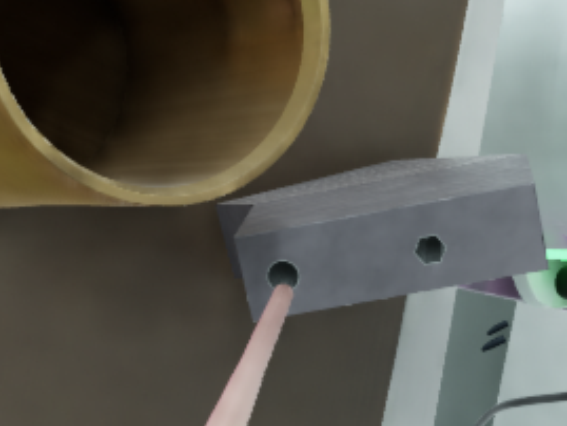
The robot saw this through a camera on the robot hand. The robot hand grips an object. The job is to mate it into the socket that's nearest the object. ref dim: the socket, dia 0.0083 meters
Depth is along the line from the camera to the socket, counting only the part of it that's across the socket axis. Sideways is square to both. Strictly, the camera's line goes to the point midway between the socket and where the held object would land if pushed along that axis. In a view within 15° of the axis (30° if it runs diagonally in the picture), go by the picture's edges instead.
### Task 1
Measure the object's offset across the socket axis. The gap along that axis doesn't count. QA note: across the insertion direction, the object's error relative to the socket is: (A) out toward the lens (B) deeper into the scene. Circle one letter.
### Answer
A

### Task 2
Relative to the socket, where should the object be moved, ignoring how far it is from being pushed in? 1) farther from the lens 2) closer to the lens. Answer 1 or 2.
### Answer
1

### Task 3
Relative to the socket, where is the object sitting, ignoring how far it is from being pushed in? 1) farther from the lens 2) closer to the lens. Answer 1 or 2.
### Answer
2

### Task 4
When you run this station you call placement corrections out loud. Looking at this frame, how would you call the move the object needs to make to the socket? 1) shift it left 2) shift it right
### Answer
1
